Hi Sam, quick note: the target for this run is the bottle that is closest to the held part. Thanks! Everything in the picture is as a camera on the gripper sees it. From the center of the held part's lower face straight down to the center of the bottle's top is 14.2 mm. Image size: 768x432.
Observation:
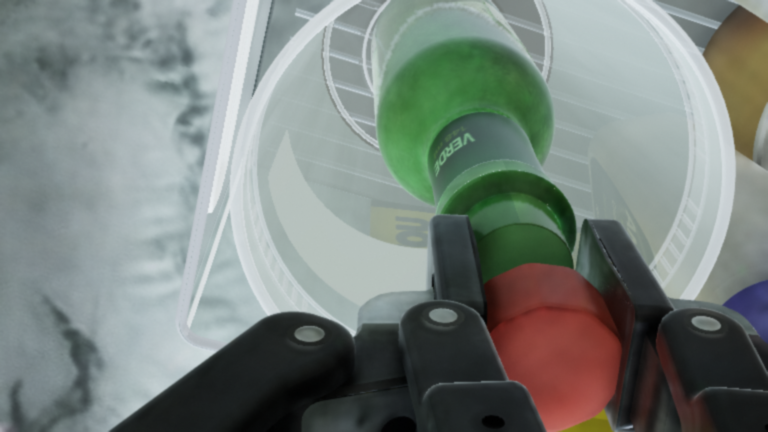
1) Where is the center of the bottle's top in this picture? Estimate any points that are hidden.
(518, 274)

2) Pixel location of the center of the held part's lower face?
(534, 324)

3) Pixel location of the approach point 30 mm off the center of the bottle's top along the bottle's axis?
(549, 368)

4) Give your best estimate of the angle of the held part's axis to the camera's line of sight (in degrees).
32°

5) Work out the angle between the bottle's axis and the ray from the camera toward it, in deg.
30°

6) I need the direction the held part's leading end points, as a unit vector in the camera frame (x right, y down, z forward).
[-0.01, -0.40, 0.92]

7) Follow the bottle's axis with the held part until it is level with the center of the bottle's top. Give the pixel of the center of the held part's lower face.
(521, 283)

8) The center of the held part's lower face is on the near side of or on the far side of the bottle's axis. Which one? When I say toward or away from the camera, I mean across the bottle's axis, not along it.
Far side

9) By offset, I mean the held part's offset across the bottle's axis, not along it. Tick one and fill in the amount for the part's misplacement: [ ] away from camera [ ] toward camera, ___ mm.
Away from camera, 2 mm

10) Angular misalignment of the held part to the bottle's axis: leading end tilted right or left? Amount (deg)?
0°
